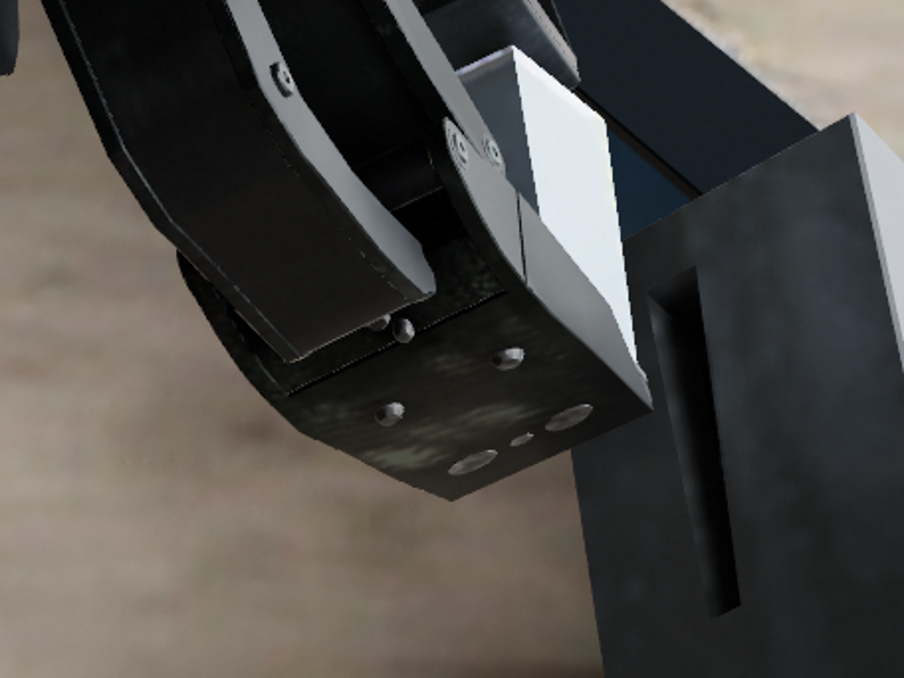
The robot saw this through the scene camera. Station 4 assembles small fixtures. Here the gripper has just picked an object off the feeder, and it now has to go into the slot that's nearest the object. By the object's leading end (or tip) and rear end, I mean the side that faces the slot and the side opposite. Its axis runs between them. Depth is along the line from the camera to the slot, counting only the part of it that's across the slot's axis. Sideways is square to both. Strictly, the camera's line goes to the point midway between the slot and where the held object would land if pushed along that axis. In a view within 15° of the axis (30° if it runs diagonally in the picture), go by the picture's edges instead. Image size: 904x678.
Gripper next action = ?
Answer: Shift the object 8.7 mm down in the image and 16.1 mm toward the camera. Then slide it straight in.

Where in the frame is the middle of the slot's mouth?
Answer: (702, 437)

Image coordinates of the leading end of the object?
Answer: (621, 260)

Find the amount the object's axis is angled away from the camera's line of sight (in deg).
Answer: 50 deg

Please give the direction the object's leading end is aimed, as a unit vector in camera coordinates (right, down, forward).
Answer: [0.57, 0.52, 0.64]

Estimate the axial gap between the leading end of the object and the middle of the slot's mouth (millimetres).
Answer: 14.5 mm

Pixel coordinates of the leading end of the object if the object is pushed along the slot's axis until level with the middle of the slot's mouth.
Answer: (687, 324)

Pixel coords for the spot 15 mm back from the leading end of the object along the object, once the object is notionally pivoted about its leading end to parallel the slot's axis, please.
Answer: (550, 193)
